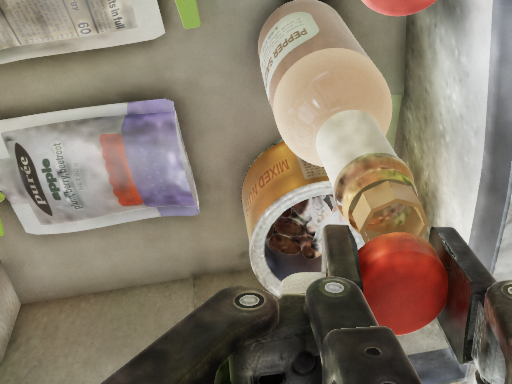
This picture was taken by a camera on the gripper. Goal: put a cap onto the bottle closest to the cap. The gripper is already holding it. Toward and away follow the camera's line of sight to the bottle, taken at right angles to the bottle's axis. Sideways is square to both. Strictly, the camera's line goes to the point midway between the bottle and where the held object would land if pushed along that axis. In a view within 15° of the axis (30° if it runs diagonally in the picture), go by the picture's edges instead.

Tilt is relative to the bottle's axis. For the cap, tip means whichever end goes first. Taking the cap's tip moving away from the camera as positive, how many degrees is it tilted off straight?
16°

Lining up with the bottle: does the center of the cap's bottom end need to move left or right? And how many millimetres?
right, 6.2 mm

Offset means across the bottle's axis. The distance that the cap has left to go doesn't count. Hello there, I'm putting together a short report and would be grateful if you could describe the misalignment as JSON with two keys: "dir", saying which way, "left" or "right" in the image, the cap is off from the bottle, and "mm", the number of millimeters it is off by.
{"dir": "left", "mm": 6.2}

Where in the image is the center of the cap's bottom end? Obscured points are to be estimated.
(392, 272)

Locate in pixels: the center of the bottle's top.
(394, 227)

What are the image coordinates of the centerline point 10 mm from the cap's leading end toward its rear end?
(400, 289)

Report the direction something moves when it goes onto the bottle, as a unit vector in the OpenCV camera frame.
[-0.10, -0.53, 0.84]

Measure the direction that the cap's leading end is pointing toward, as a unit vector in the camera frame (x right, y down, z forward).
[0.01, -0.31, 0.95]

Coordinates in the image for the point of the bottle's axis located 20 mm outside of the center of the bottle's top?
(417, 271)

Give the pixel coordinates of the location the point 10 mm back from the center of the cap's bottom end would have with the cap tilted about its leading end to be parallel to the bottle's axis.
(403, 297)

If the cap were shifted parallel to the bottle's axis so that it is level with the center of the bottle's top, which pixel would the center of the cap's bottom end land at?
(375, 236)
